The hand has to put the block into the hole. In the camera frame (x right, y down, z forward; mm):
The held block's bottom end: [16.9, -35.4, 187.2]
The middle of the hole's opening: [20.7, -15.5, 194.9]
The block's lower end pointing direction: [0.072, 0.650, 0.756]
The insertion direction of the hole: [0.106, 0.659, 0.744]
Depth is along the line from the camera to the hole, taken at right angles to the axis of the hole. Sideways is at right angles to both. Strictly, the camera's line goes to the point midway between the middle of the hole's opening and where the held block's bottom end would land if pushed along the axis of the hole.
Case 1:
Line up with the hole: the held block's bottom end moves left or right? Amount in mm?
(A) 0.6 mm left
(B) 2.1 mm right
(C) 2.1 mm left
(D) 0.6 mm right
B
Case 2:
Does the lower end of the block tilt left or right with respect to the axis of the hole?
left
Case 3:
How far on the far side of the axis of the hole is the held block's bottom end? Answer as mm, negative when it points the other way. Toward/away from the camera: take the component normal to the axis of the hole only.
9.7
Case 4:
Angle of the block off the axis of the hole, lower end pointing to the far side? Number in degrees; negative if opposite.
1
